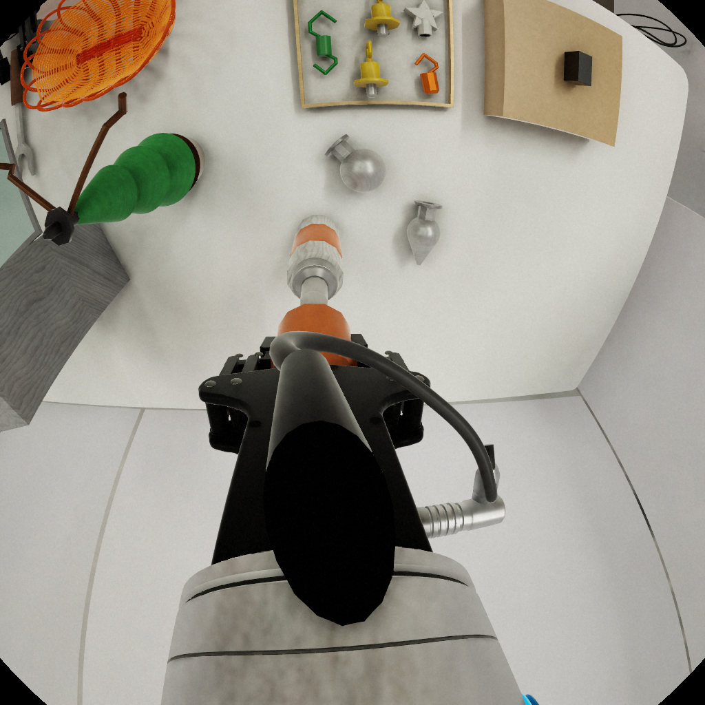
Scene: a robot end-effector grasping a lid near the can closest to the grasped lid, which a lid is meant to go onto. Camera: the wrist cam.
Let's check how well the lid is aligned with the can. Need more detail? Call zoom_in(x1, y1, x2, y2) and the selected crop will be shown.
zoom_in(270, 250, 380, 360)
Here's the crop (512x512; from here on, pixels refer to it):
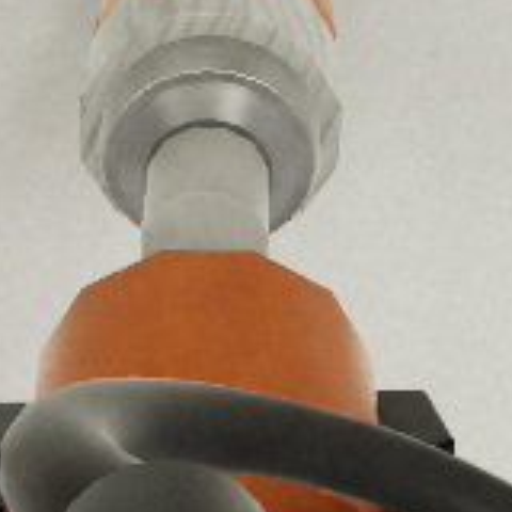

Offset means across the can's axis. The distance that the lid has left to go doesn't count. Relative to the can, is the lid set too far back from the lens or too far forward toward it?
Too far back from the lens, 4.0 mm.

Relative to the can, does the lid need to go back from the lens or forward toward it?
Forward toward the lens, 4.0 mm.
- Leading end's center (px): x=204, y=385
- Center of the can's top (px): x=204, y=247
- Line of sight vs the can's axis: 33°
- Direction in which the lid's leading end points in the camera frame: [-0.10, -0.66, 0.74]
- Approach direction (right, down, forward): [-0.07, -0.66, 0.74]
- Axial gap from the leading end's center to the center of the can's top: 26.6 mm
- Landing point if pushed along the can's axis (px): x=208, y=271
